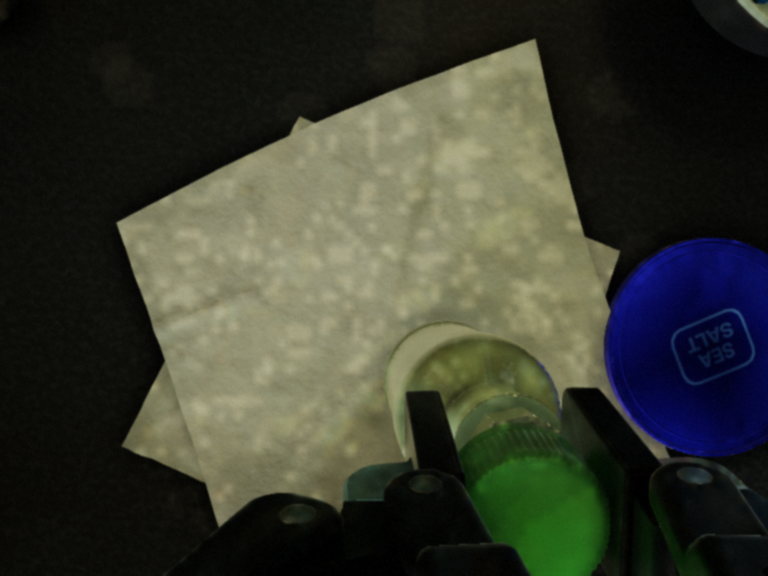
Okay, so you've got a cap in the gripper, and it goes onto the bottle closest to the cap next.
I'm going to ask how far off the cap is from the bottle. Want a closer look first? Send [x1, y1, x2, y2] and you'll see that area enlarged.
[370, 296, 650, 576]
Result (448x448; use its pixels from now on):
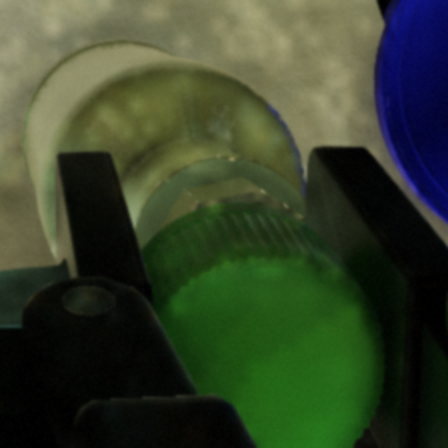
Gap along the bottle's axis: 24 mm

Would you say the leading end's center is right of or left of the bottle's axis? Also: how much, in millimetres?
Left, 6 mm

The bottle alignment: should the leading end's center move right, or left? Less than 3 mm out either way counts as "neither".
Right

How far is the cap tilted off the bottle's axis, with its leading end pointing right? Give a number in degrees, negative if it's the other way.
0.3

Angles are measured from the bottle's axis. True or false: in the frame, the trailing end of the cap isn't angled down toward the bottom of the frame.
False

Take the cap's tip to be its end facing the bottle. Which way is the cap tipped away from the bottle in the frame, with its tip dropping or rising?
rising
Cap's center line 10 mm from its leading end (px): (252, 351)
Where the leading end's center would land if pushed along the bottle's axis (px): (197, 270)
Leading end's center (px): (233, 314)
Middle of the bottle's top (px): (244, 272)
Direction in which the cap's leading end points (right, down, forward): [-0.04, -0.15, 0.99]
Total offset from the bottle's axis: 6 mm
